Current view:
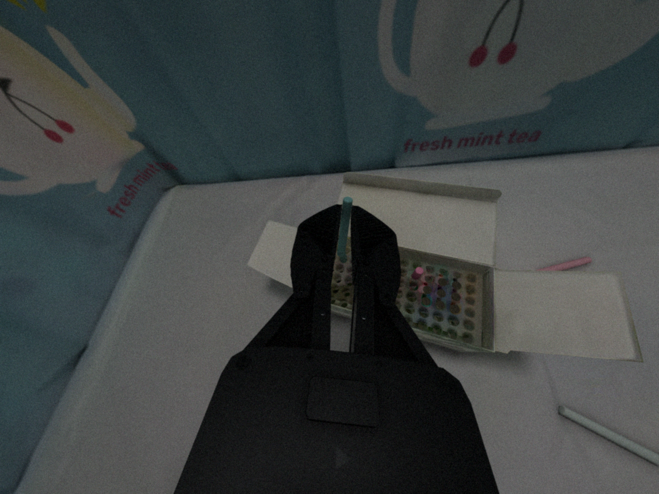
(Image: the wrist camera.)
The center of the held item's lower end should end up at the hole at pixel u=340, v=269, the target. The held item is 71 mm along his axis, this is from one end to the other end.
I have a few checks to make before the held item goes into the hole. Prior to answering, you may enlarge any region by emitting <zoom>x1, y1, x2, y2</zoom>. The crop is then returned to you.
<zoom>290, 210, 390, 310</zoom>
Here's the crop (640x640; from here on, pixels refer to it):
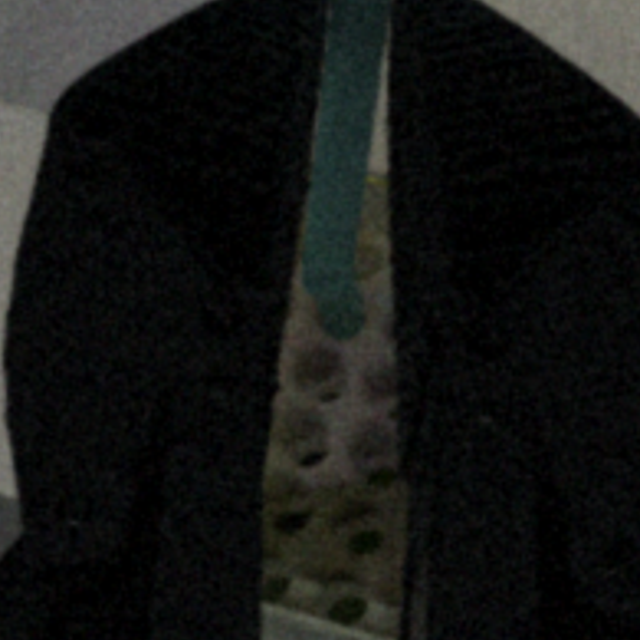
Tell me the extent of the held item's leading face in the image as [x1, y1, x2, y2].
[300, 260, 351, 300]
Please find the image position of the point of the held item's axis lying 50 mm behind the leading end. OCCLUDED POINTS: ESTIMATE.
[354, 53]
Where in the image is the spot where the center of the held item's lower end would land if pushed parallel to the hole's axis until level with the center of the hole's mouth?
[340, 341]
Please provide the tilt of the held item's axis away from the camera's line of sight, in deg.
40°
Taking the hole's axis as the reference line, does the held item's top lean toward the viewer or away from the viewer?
away
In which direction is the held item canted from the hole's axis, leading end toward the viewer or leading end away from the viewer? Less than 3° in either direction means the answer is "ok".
toward
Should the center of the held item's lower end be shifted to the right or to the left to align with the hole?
left
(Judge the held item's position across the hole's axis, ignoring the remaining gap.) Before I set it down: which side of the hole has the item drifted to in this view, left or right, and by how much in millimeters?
Right, 4.6 millimeters
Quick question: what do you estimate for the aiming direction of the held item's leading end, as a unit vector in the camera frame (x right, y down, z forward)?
[-0.04, 0.66, 0.75]
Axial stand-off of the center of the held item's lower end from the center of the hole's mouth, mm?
27.6 mm
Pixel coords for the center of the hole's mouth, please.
[325, 379]
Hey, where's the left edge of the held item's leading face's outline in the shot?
[300, 283]
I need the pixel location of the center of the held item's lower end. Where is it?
[325, 280]
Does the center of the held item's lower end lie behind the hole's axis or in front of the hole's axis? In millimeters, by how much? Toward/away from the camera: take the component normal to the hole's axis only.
behind, 6.4 mm
